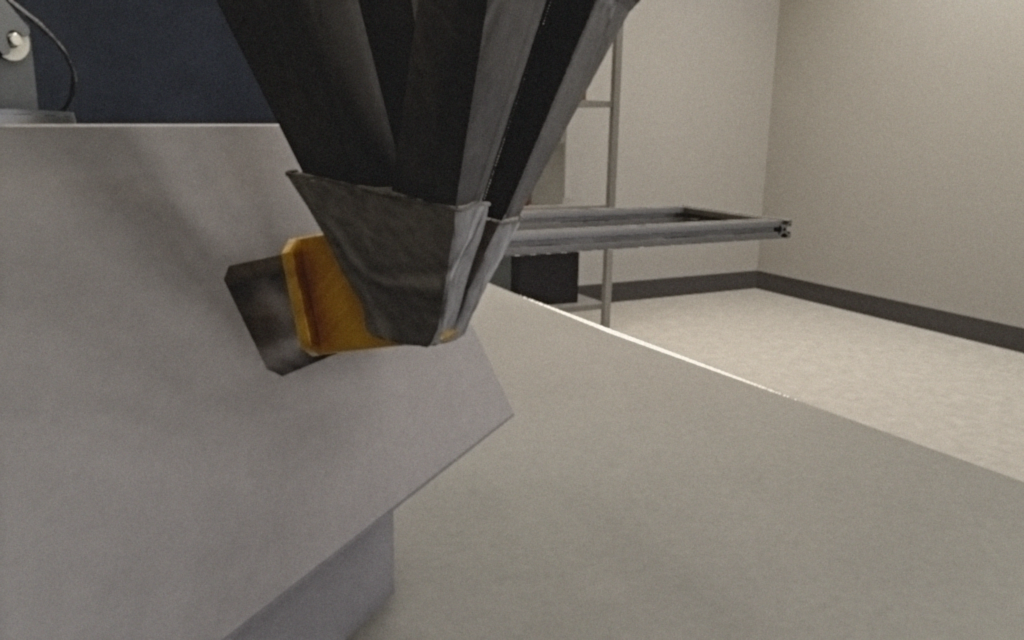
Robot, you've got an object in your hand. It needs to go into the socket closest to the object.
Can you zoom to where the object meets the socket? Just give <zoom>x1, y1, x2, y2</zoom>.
<zoom>190, 110, 510, 430</zoom>
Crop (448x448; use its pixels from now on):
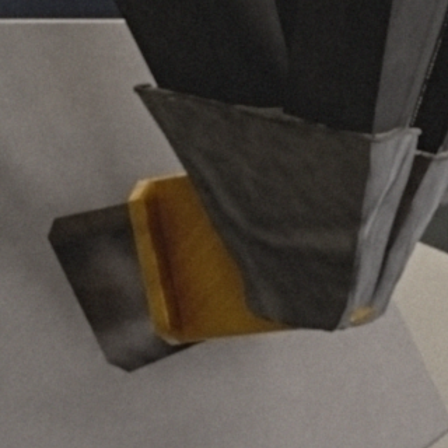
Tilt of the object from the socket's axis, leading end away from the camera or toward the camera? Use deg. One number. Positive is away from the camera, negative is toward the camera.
-1
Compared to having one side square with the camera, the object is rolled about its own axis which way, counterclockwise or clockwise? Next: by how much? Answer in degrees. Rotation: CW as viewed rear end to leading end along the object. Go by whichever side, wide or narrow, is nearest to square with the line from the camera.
counterclockwise, 4°
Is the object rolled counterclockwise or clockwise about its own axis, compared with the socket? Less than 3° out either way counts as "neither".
neither
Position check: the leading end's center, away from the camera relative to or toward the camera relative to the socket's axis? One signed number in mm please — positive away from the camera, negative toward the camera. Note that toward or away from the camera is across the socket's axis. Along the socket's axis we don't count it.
0
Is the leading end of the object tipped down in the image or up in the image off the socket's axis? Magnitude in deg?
up, 17°
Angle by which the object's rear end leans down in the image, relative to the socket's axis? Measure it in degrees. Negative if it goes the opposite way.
17
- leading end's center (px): [222, 244]
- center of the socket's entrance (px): [172, 270]
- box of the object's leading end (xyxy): [121, 158, 301, 350]
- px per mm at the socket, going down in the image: 8.5
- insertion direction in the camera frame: [-0.81, 0.38, 0.44]
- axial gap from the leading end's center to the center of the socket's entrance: 8 mm
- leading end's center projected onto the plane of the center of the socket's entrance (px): [173, 271]
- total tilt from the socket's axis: 17°
